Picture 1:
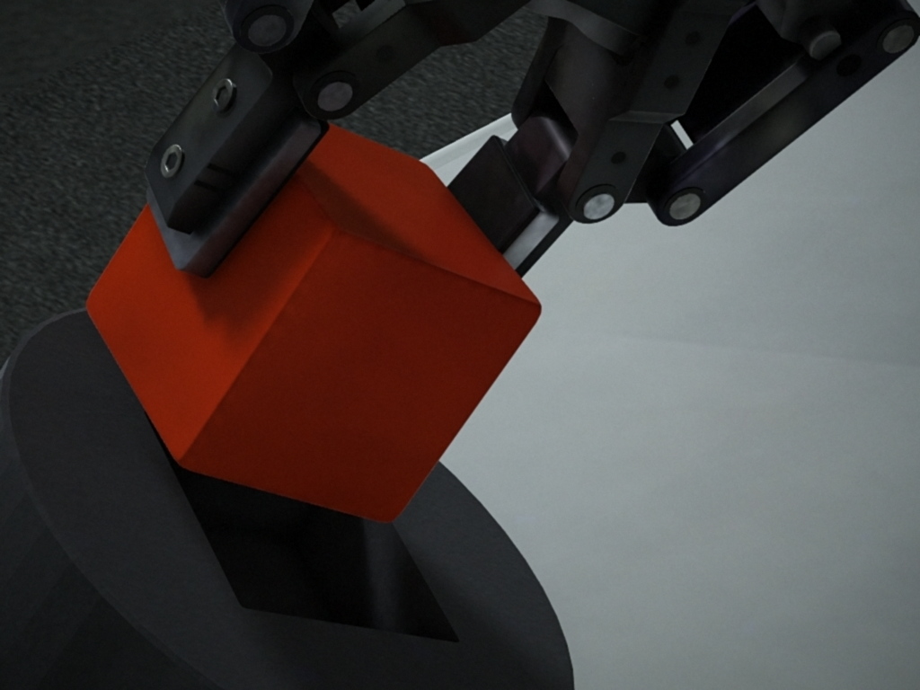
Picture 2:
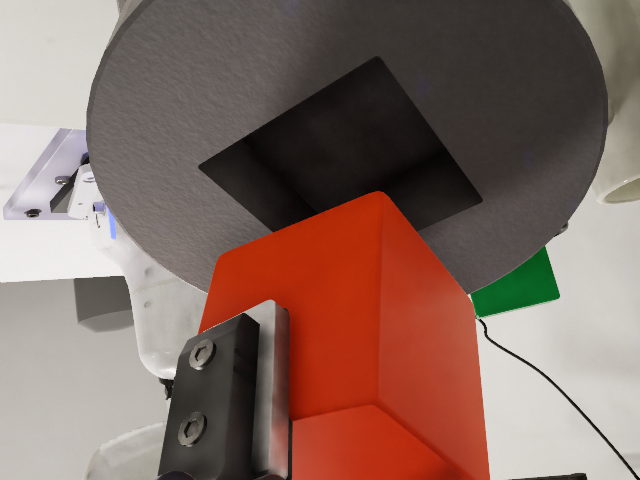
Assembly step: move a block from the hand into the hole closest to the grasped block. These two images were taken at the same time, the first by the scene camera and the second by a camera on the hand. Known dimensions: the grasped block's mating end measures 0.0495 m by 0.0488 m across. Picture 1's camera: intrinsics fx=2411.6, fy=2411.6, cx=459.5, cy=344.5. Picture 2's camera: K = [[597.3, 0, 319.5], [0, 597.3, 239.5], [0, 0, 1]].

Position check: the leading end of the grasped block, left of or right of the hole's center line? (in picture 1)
left
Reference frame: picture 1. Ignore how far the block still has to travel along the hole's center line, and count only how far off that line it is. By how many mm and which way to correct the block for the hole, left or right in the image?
21.5 mm right
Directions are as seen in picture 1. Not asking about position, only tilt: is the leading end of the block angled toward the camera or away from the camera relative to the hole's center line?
toward
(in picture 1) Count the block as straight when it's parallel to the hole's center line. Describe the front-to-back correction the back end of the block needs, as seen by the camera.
Leaning toward the camera
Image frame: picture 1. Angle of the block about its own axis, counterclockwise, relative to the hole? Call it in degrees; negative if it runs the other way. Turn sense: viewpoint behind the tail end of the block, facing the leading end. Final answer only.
-1
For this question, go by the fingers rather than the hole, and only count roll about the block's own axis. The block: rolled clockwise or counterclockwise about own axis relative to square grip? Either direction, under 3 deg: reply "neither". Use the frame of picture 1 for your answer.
neither
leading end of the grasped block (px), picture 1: [236, 416]
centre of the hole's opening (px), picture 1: [302, 526]
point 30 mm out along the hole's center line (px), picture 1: [390, 407]
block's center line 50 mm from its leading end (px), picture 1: [387, 195]
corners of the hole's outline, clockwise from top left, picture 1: [142, 409], [354, 456], [461, 643], [241, 608]
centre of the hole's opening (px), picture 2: [345, 184]
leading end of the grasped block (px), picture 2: [348, 279]
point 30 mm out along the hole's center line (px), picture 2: [349, 280]
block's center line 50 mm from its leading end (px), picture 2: [335, 472]
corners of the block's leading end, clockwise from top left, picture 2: [216, 254], [381, 185], [475, 302], [324, 345]
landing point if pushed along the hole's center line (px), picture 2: [346, 242]
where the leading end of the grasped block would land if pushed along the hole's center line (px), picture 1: [200, 466]
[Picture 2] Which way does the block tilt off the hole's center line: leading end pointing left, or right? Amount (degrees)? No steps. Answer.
right, 5 deg
